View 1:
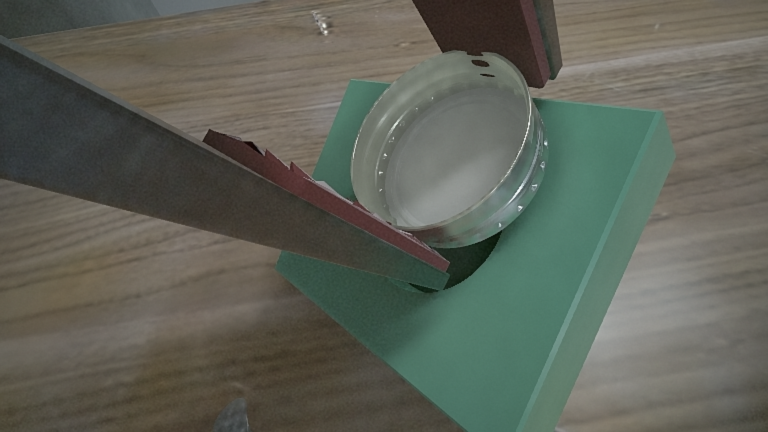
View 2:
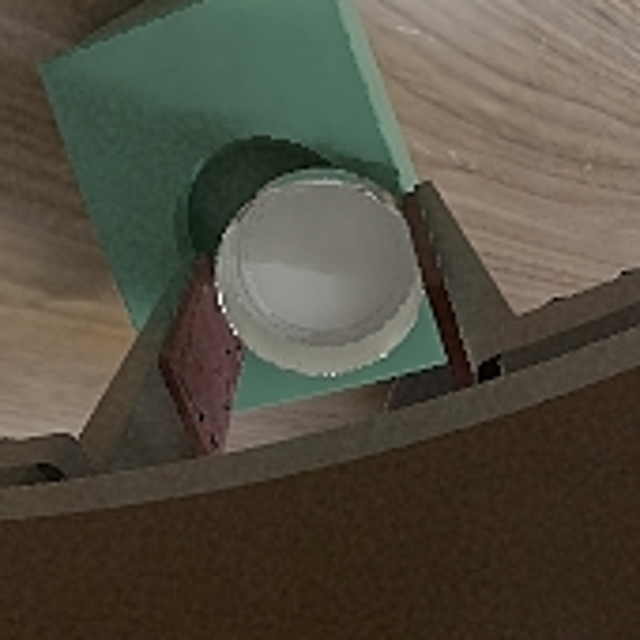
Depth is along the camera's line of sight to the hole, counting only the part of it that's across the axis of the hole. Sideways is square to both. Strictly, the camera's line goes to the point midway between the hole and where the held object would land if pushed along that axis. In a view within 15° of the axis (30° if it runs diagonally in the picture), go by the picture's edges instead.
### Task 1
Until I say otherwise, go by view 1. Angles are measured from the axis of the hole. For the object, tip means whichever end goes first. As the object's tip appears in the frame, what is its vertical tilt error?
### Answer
Tip tilted down
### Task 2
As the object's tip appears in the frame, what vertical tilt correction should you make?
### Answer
Tip tilted up
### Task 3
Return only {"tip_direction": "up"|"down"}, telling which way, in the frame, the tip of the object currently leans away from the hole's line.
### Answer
{"tip_direction": "down"}
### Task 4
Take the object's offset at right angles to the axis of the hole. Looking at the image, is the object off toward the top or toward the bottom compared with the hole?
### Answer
It's off toward the top of the image.
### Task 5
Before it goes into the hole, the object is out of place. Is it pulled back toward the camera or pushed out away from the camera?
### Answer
Pulled back
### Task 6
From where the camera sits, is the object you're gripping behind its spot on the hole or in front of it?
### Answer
In front
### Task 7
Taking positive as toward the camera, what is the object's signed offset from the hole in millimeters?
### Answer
+6.0 mm
